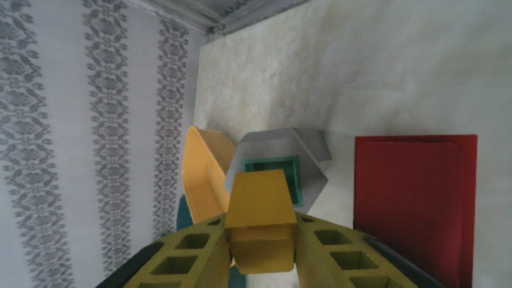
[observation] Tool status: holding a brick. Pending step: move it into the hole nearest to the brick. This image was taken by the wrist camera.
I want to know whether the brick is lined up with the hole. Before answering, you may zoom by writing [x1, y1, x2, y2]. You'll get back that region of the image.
[210, 128, 370, 288]
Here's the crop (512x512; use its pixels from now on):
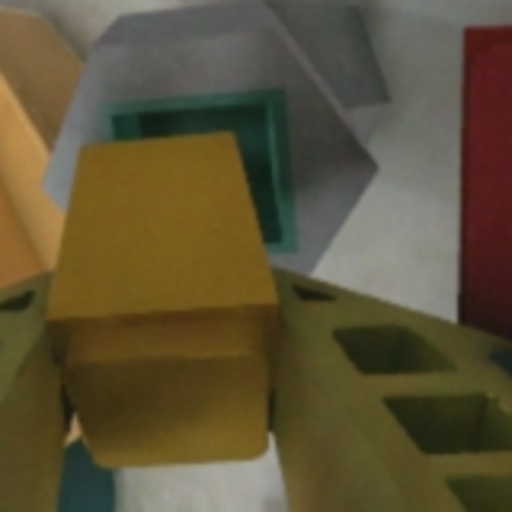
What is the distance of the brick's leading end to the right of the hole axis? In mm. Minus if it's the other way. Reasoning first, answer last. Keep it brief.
Leading end at (163, 196), hole at (198, 179)
Gap along the axis ≈ 7.3 mm
Pushed straight in, it lands at (167, 178)
Its miss has a component of 31.0 px to the left
Scale that way ≈ 4.34 px/mm
Offset = 31.0 / 4.34 = 7.1 mm
So: -7.1
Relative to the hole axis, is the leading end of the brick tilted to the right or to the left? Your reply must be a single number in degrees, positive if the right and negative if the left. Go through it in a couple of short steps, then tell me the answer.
Leading end at (163, 196)
30 mm back along its center line: (169, 327)
If it were straight, that would be at (141, 304)
The difference has a component of 30.6 px to the right
At about 6.22 px/mm, that's 30.6 / 6.22 = 4.9 mm
Its back end leans asin(4.9 / 30) = 9° that way, so its leading end points to the left
So: -9
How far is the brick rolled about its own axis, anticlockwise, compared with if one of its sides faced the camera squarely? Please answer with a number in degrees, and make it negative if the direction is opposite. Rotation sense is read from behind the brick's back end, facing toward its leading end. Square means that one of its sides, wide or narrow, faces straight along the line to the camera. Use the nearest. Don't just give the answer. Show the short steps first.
Across its leading end, its midline runs from (91, 203) to (236, 190)
Square to the camera, that would run from (91, 199) to (236, 194)
So it's rolled about 4° anticlockwise
So: +4
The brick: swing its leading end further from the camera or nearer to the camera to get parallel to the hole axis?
Further
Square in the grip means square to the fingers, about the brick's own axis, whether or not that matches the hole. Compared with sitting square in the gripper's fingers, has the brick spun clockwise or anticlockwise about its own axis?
Anticlockwise
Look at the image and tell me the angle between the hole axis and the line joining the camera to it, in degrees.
32°
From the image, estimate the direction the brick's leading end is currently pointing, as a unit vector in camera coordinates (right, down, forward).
[0.00, -0.45, 0.89]
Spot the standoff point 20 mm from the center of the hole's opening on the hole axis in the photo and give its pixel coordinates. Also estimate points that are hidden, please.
(193, 236)
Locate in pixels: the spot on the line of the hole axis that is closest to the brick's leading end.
(196, 198)
